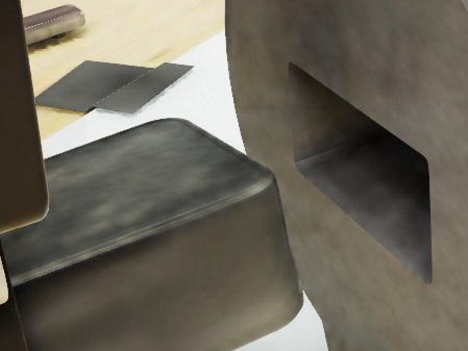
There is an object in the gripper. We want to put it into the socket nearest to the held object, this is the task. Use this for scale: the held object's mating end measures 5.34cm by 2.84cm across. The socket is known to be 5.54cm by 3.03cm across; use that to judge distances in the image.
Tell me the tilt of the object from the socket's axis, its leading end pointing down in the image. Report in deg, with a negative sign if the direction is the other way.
-1.3
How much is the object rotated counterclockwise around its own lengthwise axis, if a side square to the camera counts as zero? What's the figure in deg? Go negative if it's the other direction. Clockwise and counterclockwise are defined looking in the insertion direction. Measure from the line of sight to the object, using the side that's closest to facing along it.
-27.3
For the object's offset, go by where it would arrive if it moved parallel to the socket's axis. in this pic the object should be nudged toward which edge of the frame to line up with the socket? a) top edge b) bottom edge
b
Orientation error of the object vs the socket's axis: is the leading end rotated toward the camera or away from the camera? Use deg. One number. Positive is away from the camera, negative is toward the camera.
0.6
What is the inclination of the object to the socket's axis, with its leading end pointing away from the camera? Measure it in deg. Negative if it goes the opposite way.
0.6
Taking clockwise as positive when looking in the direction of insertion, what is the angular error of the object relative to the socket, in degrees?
-9.7°
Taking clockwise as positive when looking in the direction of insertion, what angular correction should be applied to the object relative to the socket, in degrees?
9.7°
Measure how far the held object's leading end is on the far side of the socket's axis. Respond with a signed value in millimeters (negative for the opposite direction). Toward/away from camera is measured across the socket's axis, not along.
-1.5
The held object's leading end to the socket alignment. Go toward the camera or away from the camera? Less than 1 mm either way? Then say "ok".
away
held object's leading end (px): (244, 202)
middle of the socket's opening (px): (353, 165)
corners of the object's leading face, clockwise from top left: (186, 113), (287, 172), (312, 304), (211, 225)
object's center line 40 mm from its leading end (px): (59, 276)
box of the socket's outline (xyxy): [285, 57, 432, 289]
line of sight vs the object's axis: 70.0 degrees
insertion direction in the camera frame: [0.88, -0.30, 0.36]
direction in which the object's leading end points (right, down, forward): [0.87, -0.32, 0.38]
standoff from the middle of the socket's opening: 26.8 mm
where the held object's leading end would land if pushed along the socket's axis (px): (355, 160)
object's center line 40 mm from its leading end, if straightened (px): (57, 271)
